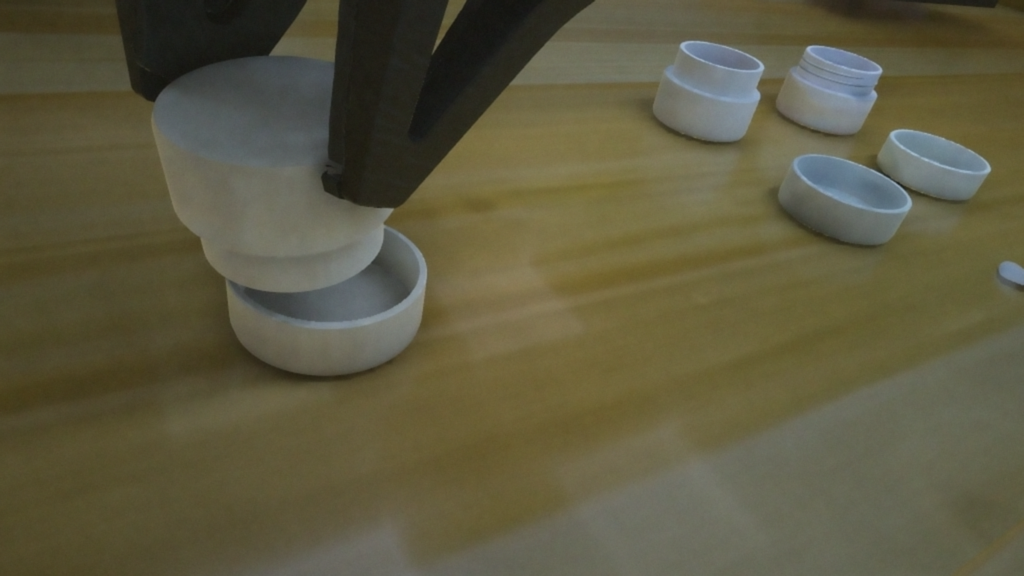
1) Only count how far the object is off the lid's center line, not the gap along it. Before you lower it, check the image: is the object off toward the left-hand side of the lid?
Yes
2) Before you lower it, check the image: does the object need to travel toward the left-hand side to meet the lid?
No
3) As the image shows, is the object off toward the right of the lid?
No
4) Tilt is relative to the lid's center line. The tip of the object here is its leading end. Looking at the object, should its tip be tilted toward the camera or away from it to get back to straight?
toward
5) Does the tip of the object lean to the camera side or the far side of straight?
It leans to the far side, by 5°.
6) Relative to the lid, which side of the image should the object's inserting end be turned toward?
Left
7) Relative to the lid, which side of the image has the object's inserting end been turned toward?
Right
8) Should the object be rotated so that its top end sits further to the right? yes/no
yes
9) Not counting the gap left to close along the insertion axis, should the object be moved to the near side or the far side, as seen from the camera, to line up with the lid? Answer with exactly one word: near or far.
near
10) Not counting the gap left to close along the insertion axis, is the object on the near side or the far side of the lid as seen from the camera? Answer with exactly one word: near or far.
far
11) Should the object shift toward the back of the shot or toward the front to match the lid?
Toward the front
